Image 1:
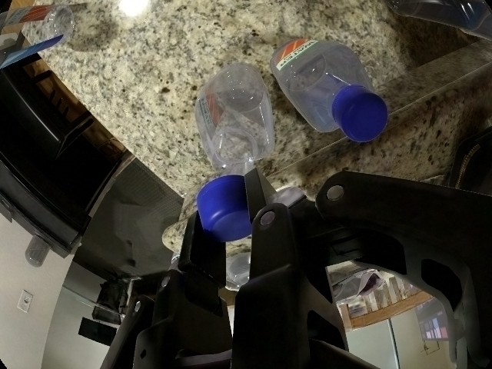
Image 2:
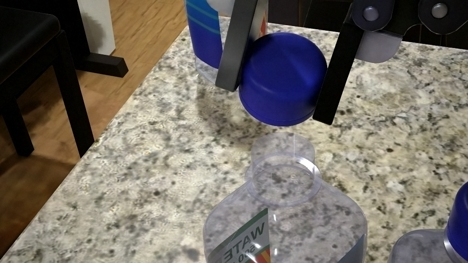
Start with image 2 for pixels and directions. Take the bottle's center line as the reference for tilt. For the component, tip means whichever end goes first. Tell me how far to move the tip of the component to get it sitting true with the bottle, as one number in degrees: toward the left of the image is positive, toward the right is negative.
-8°
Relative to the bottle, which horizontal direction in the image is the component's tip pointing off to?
Left
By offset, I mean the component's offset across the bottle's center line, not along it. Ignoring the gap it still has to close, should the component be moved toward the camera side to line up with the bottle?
Yes
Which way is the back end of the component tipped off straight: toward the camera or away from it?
The back end is tipped toward the camera.
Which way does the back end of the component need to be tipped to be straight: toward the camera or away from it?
The back end needs to be tipped away from the camera.
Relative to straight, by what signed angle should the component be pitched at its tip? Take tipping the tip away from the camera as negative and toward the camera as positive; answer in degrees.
+18°
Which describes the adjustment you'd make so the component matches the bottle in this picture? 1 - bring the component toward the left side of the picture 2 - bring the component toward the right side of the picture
2
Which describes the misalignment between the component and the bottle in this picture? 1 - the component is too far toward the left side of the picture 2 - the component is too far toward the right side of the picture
1
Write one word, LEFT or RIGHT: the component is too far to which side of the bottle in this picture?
LEFT
